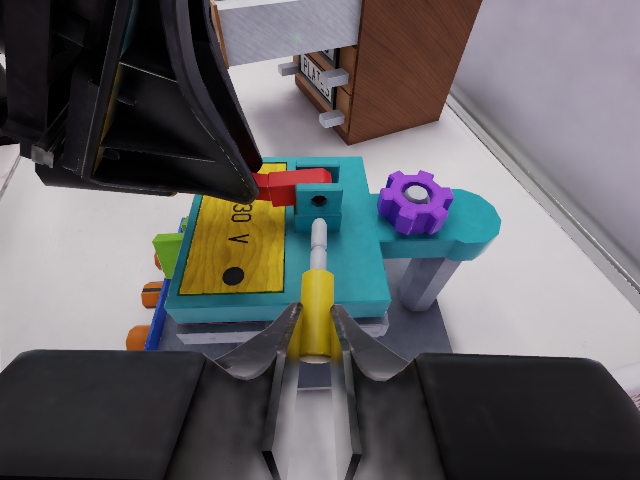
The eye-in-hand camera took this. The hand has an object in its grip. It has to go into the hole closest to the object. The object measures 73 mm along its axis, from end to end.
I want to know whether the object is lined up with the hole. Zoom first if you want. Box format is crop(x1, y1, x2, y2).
crop(260, 150, 400, 290)
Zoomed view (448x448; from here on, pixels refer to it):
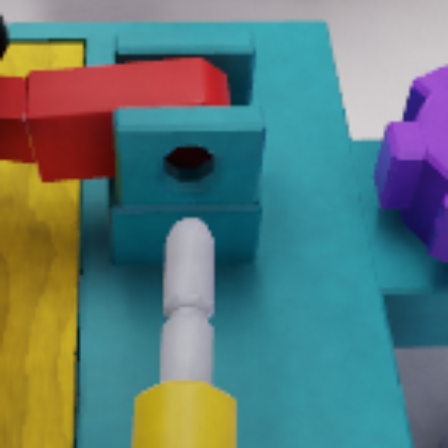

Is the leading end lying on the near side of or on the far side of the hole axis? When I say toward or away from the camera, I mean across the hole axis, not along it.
Near side

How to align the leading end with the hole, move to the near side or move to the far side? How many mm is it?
8.0 mm to the far side

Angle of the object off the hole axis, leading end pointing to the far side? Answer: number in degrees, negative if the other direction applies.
-3

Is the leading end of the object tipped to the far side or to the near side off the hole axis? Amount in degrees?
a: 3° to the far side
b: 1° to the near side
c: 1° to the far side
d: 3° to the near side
d

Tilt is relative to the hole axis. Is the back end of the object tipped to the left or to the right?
left

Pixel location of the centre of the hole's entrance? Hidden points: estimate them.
(189, 168)

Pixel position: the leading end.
(190, 226)

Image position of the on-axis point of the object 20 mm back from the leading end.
(187, 325)

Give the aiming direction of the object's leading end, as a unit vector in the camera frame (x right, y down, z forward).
[0.02, -0.83, 0.56]

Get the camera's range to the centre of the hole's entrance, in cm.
19.1 cm

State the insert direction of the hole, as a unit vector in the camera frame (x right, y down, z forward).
[-0.03, -0.80, 0.60]

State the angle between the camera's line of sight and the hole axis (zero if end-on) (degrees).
46

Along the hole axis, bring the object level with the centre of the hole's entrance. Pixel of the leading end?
(186, 138)
